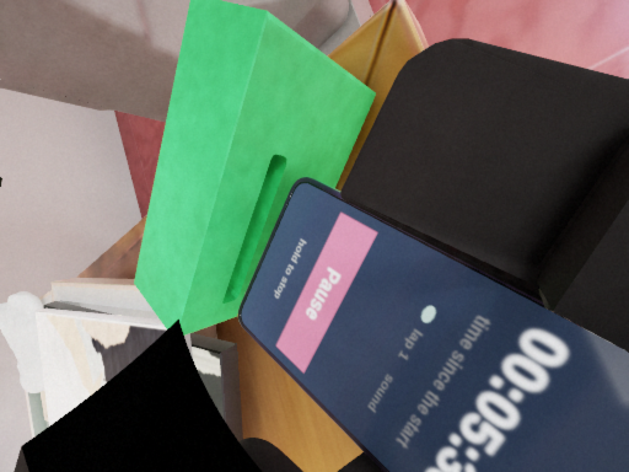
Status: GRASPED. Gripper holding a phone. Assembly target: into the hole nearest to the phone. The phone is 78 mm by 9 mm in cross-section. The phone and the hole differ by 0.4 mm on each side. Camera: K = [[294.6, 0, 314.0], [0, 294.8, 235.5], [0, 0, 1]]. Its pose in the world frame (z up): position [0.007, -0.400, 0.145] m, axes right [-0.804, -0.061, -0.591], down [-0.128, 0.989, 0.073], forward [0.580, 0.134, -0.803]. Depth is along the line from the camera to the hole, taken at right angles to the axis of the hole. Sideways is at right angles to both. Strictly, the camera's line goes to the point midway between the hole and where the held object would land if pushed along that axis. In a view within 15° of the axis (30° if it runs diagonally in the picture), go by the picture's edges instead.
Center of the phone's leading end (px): (268, 249)
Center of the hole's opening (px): (253, 236)
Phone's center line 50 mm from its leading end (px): (353, 313)
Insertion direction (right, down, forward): [-0.71, -0.51, 0.48]
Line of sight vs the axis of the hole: 52°
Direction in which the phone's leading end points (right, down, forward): [-0.73, -0.47, 0.50]
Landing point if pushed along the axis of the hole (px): (258, 240)
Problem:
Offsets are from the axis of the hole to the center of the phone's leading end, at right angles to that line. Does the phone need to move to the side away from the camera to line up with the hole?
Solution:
No
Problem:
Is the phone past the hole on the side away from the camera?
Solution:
Yes
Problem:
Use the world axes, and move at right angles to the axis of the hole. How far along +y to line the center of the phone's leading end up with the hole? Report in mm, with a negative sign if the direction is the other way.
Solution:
-2.8
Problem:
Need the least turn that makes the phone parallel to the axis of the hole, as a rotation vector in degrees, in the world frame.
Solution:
[0, 0, -3]
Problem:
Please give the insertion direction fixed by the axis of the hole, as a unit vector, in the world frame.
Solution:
[0.92, -0.40, 0.00]
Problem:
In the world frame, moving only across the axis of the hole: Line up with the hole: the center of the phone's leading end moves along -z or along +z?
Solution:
+z
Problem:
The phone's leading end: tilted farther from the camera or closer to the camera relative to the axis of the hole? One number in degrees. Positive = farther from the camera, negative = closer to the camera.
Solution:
1
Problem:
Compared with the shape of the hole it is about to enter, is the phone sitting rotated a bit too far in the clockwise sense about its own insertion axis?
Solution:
Yes
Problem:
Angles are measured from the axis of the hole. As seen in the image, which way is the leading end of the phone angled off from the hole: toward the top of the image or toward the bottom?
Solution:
bottom
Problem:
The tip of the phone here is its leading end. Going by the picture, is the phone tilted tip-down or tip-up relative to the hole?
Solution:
tip-down
